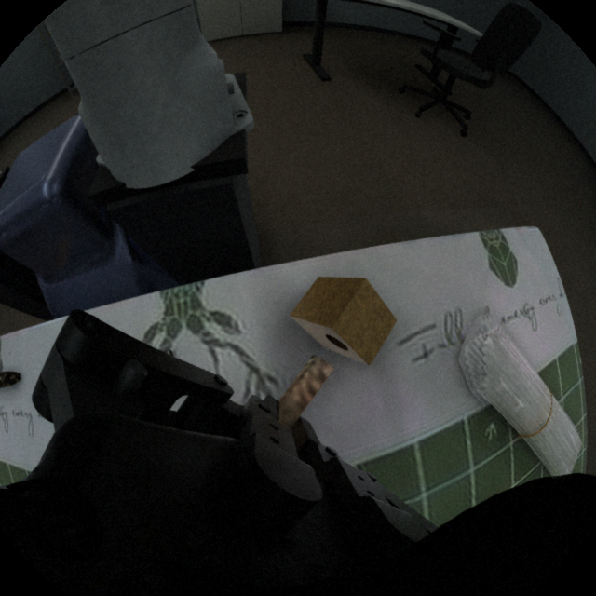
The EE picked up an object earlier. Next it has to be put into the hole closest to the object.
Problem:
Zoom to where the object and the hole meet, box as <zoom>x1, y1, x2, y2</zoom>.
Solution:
<zoom>230, 310, 370, 450</zoom>
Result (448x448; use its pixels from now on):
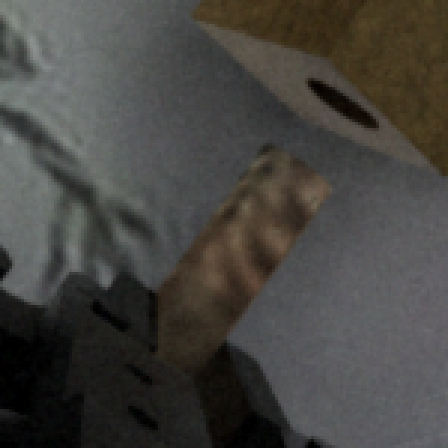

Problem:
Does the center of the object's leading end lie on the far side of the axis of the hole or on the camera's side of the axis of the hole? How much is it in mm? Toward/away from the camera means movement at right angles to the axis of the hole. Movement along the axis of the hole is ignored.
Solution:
Unclear from this view: somewhere between 5.0 mm to the camera's side and 6.0 mm to the far side. I'd look again from closer, or from another side.
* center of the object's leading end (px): (299, 165)
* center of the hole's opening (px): (342, 104)
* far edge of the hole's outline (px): (337, 111)
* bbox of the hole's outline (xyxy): [306, 78, 379, 129]
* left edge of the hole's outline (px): (306, 79)
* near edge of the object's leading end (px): (302, 160)
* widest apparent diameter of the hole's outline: 87 px
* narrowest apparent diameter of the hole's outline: 18 px
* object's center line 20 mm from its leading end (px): (228, 263)
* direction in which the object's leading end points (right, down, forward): [0.59, -0.77, 0.27]
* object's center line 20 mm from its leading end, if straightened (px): (228, 263)
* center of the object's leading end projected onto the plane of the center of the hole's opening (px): (343, 101)
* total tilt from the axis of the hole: 0.4°
